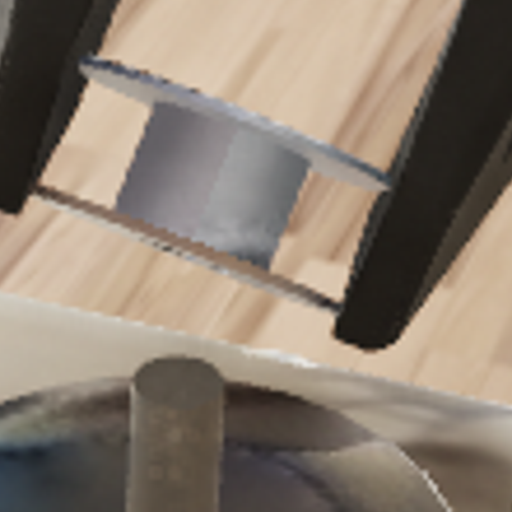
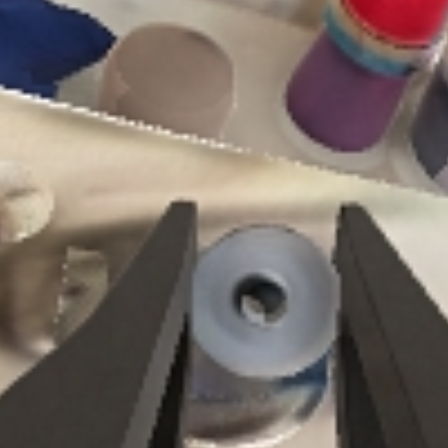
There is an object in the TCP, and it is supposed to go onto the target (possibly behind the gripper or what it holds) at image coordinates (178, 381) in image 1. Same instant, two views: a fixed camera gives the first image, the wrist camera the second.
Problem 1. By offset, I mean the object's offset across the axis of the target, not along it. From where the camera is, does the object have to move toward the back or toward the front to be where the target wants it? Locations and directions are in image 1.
front
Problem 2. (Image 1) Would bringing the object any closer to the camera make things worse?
No
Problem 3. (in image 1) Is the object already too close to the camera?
No
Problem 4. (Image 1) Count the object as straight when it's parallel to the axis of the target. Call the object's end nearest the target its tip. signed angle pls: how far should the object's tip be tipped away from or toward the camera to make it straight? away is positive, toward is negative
+34°
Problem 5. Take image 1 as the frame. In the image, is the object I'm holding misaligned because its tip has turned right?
No
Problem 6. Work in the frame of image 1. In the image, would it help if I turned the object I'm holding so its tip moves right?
Yes
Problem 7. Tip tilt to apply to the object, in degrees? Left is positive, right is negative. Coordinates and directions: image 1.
-19°
